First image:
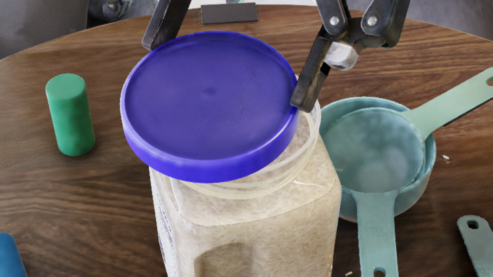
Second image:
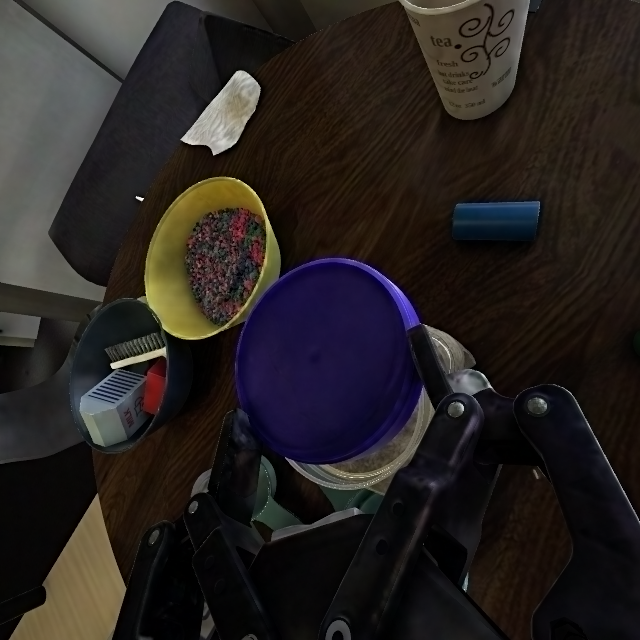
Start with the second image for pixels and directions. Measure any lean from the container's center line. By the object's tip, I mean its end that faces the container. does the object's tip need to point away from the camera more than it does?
yes
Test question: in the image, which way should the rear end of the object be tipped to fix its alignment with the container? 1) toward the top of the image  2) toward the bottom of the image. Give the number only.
2
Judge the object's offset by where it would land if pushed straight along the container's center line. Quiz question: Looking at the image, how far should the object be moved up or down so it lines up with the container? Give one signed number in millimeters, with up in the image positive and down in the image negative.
-18.2 mm
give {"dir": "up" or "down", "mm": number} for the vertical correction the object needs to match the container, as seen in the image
{"dir": "down", "mm": 18.2}
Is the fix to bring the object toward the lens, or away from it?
Away from the lens, 1.1 mm.
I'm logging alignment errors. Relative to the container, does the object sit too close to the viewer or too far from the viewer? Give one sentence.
It sits too close to the viewer.
